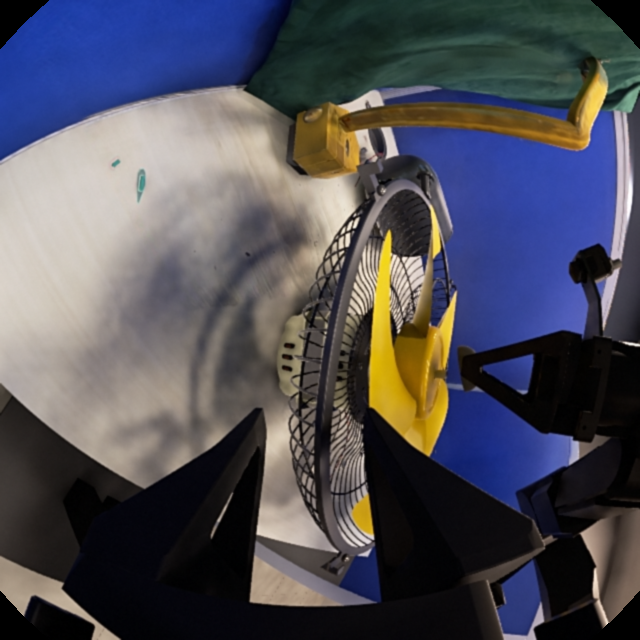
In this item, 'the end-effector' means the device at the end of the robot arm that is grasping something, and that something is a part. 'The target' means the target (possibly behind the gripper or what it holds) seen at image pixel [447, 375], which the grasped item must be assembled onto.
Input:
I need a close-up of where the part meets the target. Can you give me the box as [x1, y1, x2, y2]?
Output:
[420, 330, 520, 430]
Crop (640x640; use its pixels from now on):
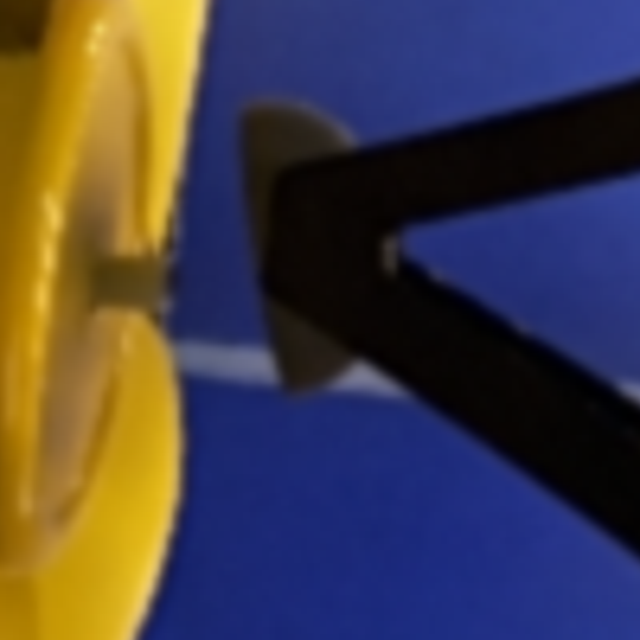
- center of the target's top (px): (173, 288)
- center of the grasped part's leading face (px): (270, 250)
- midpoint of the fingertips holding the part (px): (281, 222)
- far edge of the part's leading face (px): (288, 252)
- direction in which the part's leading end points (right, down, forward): [-0.81, 0.23, 0.54]
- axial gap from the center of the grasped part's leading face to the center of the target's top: 12 mm
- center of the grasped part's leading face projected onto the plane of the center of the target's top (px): (180, 240)
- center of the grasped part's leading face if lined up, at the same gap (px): (264, 298)

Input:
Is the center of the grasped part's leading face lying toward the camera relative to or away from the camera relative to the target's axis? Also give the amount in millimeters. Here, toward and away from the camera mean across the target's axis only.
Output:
Hard to tell from this view: somewhere between 15 mm toward and 9 mm away. I'd look again from closer, or from another side.

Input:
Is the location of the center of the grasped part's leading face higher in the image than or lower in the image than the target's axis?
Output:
higher

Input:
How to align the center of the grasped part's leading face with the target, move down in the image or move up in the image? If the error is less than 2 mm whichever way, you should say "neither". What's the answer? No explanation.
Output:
down
